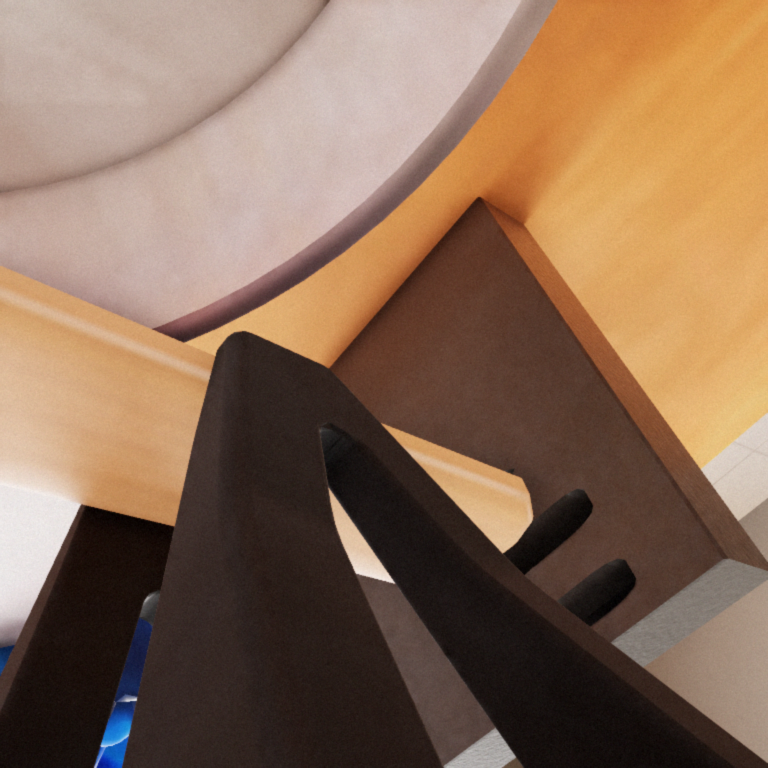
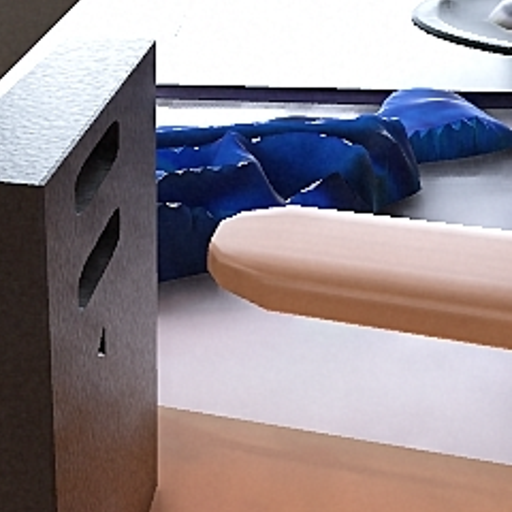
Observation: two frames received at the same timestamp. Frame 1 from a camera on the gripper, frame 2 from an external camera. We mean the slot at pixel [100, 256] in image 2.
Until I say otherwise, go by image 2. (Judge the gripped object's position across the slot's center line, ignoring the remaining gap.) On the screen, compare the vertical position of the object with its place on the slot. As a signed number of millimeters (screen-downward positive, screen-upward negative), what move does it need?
+3 mm
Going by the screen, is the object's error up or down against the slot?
The error is up on the screen.
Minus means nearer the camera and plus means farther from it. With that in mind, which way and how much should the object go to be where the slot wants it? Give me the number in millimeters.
+4 mm
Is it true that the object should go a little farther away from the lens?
Yes
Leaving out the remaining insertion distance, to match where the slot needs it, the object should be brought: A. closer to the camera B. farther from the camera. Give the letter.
B
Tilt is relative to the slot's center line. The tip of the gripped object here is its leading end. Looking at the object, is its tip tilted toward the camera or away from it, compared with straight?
away
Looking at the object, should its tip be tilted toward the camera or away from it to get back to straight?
toward
